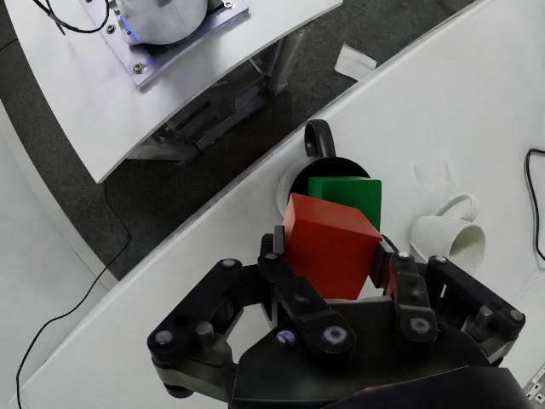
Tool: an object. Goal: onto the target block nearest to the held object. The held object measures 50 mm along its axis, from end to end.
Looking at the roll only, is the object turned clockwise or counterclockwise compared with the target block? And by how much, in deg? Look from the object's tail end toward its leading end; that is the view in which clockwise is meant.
clockwise, 15°
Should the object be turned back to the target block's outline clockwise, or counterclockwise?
counterclockwise
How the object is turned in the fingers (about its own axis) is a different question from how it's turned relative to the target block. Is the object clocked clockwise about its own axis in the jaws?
yes
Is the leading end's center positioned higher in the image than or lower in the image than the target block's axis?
lower
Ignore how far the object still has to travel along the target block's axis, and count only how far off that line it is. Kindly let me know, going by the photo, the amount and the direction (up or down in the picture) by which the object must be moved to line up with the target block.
Up, 11.4 mm
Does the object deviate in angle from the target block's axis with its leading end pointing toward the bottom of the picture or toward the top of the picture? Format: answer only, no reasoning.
up
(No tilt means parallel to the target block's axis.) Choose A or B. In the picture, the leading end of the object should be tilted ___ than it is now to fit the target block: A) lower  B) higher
A
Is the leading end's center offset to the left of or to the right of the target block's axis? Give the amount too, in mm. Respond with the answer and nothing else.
left, 31.9 mm
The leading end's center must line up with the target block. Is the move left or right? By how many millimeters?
right, 31.9 mm
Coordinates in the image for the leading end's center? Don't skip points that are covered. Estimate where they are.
[316, 232]
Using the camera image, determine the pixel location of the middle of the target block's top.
[353, 212]
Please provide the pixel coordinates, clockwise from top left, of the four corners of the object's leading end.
[291, 191], [359, 208], [337, 267], [273, 254]
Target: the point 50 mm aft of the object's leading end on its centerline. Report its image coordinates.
[327, 269]
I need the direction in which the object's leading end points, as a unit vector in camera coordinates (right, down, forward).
[0.02, -0.31, 0.95]
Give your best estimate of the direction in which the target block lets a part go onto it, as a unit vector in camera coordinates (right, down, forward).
[-0.09, -0.16, 0.98]
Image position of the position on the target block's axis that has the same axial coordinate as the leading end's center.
[358, 215]
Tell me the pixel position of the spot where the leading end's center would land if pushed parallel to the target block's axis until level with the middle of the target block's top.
[312, 228]
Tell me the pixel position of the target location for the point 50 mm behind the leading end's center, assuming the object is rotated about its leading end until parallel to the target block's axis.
[339, 256]
